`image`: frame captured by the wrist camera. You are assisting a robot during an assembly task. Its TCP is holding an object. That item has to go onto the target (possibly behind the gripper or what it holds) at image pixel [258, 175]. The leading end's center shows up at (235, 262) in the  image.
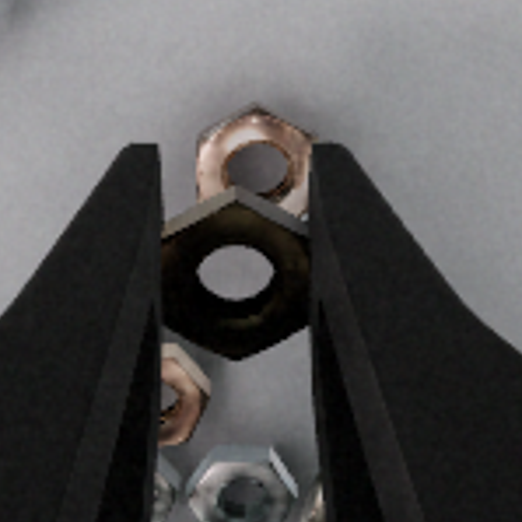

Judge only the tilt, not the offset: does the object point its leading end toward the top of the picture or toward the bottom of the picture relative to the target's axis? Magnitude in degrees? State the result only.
Up, 1°
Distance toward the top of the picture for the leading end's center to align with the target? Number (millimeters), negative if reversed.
1.8
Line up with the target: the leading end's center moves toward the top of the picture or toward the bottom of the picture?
Up
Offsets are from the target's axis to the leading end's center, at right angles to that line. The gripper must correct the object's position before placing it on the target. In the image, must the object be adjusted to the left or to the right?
To the right
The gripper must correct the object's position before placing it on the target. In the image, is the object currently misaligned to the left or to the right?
To the left
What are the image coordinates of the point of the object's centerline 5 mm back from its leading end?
(235, 278)
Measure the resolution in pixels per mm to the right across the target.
7.8
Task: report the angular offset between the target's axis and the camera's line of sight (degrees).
12°
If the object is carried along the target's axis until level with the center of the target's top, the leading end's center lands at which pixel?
(234, 188)
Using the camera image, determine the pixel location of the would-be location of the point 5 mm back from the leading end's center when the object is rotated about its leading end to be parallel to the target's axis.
(235, 276)
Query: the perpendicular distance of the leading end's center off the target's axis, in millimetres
3.5 mm
